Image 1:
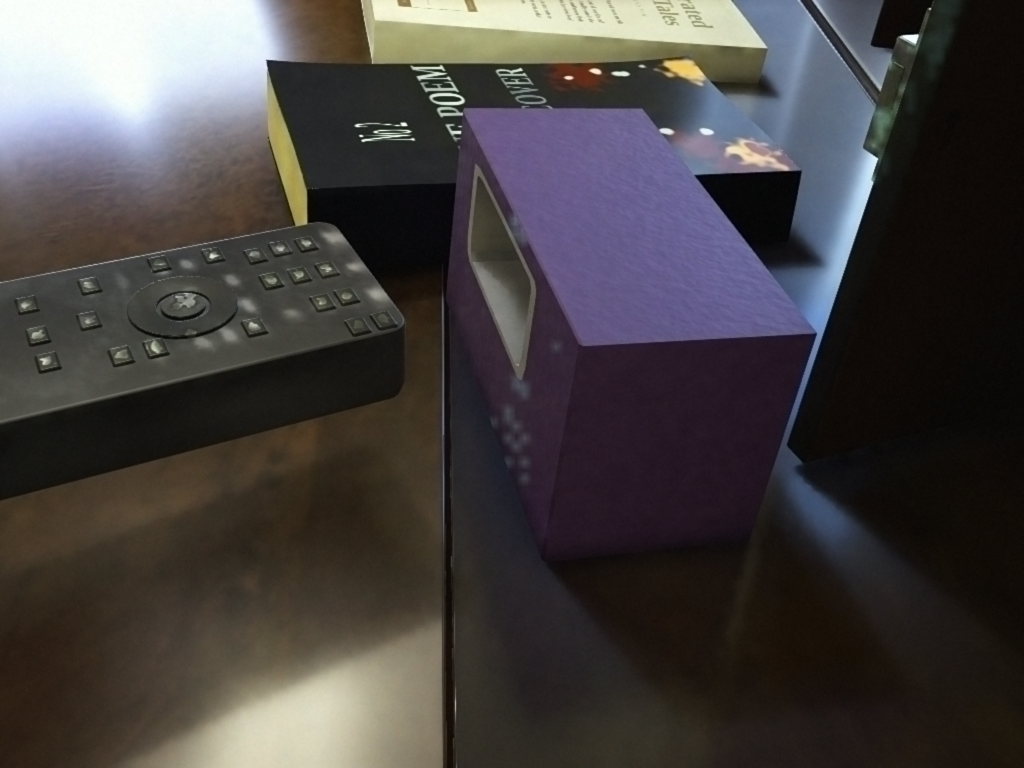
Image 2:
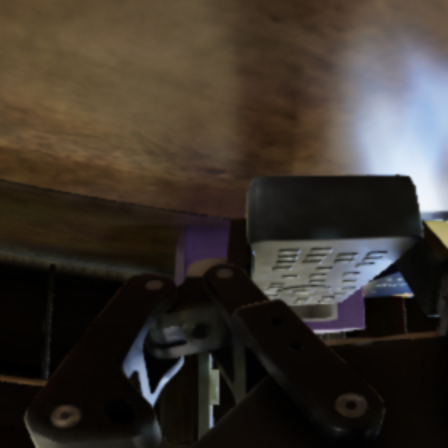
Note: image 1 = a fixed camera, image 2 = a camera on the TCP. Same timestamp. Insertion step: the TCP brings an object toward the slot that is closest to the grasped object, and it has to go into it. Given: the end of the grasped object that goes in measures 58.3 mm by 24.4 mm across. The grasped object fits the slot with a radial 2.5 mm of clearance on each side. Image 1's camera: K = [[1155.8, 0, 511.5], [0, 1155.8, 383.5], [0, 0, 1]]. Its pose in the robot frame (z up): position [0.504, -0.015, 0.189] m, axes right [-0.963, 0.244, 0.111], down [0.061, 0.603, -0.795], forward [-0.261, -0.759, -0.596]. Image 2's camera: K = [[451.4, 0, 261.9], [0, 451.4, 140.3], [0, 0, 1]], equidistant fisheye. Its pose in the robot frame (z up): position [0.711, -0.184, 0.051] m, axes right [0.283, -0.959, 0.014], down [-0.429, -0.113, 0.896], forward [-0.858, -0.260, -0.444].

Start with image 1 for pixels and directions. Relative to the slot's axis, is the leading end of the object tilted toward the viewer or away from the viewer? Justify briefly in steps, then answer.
If it were straight, the object would be seen about 82° from end-on
It's seen about 73° from end-on
Its rear end leans 82 - 73 = 9° toward the viewer, so its leading end points away from the viewer
=> away
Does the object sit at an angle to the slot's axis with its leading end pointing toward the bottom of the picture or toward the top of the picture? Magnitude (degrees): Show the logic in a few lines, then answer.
Leading end at (370, 303)
50 mm back along its center line: (187, 344)
If it were straight, that would be at (179, 311)
The difference has a component of 32.5 px toward the bottom of the picture
At about 3.88 px/mm, that's 32.5 / 3.88 = 8.4 mm
Its rear end leans asin(8.4 / 50) = 10° that way, so its leading end points toward the top of the picture
=> up, 10 degrees
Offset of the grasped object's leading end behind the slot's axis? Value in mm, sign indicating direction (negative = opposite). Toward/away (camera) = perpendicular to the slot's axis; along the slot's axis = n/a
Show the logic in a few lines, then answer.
Image 1: leading end at (370, 303), slot at (497, 267)
Image 2: leading end at (291, 287), slot at (289, 297)
Let g be the gap along the axis, d the offset away from image 1's camera, and s the offset downward in image 1
s ≈ 8.5 mm
In image 1 it looks 34.9 mm out along the axis: 0.97 g + 0.25 d = 34.9
In image 2 it looks 3.1 mm out along the axis: 0.36 g + 0.9 d - 0.24 s = 3.1
Solving: g = 38.5 mm, d = -9.7 mm
=> -9.7
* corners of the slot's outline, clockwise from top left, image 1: (478, 170), (532, 283), (519, 373), (469, 254)
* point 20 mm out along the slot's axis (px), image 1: (429, 270)
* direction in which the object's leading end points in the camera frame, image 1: [0.89, -0.24, 0.40]
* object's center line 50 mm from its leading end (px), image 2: (302, 268)
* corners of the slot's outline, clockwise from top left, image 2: (243, 275), (330, 277), (332, 318), (243, 319)
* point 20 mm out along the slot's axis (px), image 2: (299, 294)
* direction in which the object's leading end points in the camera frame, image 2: [-0.06, 0.49, 0.87]
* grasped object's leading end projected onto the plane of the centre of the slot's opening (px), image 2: (271, 294)
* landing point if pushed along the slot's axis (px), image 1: (507, 297)
